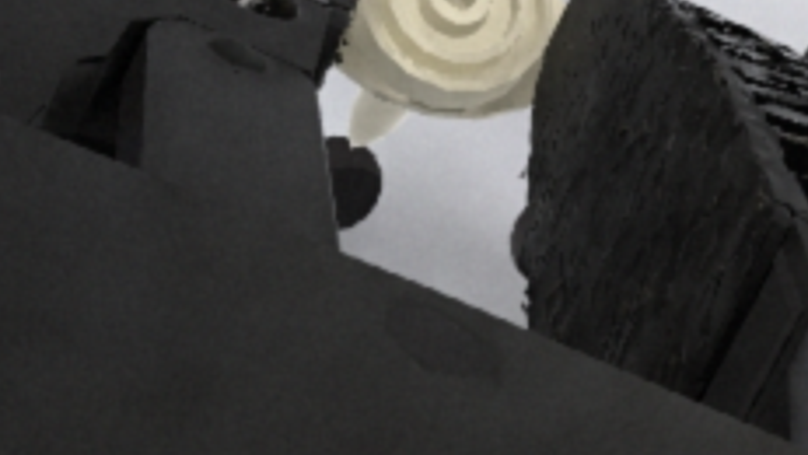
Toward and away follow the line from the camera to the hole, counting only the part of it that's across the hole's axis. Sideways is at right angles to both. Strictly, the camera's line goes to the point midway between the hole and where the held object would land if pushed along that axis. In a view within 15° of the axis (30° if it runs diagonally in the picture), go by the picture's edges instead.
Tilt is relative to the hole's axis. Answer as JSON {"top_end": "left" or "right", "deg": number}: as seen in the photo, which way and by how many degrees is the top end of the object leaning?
{"top_end": "right", "deg": 20.0}
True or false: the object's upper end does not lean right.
false
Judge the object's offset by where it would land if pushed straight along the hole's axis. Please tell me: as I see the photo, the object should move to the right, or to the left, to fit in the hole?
To the left
